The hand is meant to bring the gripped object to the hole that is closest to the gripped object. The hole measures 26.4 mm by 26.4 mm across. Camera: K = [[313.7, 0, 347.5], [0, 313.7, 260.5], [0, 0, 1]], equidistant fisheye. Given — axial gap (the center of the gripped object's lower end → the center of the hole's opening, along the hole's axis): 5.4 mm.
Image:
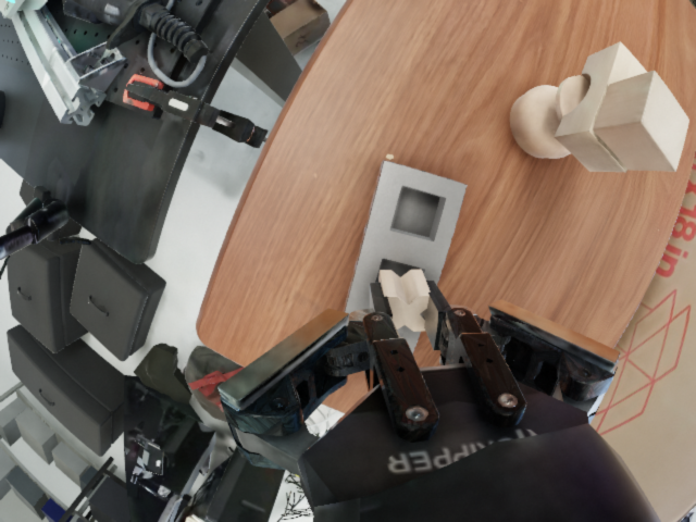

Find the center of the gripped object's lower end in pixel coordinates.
(399, 287)

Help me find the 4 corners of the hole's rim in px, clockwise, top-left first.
(382, 258), (425, 269), (412, 310), (370, 300)

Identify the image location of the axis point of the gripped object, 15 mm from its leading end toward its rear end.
(403, 303)

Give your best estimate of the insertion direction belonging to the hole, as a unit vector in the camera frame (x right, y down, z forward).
[0.05, -0.24, 0.97]

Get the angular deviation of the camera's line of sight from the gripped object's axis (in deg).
36.1

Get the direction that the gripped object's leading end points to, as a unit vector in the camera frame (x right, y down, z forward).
[-0.01, -0.50, 0.87]

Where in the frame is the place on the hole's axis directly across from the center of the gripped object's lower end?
(398, 287)

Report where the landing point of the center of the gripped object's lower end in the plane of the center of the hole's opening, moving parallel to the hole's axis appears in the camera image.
(398, 284)

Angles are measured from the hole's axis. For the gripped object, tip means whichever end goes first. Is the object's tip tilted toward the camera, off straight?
Yes.

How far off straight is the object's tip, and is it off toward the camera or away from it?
16.7°, toward the camera

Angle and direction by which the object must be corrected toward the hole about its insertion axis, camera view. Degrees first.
13.9° clockwise

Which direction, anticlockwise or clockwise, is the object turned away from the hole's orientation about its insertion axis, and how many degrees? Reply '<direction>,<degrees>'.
anticlockwise,13.9

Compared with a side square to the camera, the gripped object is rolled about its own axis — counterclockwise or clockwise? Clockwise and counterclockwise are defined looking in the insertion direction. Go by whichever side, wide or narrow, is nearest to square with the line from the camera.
clockwise
